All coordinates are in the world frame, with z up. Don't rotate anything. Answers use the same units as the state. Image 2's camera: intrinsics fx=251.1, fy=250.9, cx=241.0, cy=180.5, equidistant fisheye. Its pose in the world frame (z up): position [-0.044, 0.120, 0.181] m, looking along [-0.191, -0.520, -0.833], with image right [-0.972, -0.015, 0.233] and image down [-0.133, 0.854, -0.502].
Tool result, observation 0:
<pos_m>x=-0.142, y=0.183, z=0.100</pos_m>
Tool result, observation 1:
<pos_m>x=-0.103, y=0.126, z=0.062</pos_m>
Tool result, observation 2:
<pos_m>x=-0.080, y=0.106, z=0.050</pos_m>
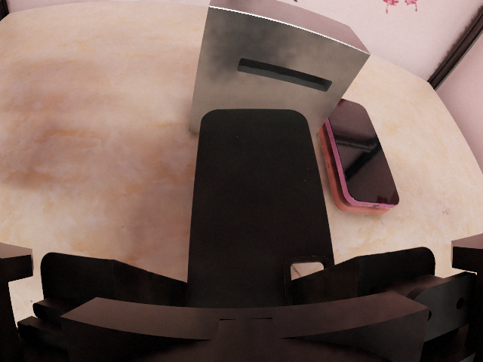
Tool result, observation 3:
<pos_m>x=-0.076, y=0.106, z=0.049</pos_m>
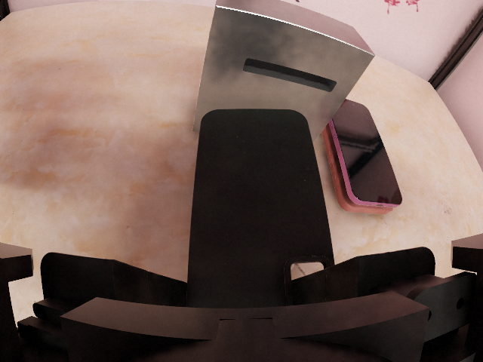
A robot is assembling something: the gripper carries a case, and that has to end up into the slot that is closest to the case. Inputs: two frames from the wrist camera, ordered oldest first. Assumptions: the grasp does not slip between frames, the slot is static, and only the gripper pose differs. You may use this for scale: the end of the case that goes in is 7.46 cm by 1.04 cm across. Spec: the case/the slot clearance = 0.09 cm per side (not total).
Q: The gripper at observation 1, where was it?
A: x=-0.103, y=0.126, z=0.062
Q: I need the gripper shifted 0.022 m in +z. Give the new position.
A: x=-0.076, y=0.106, z=0.071
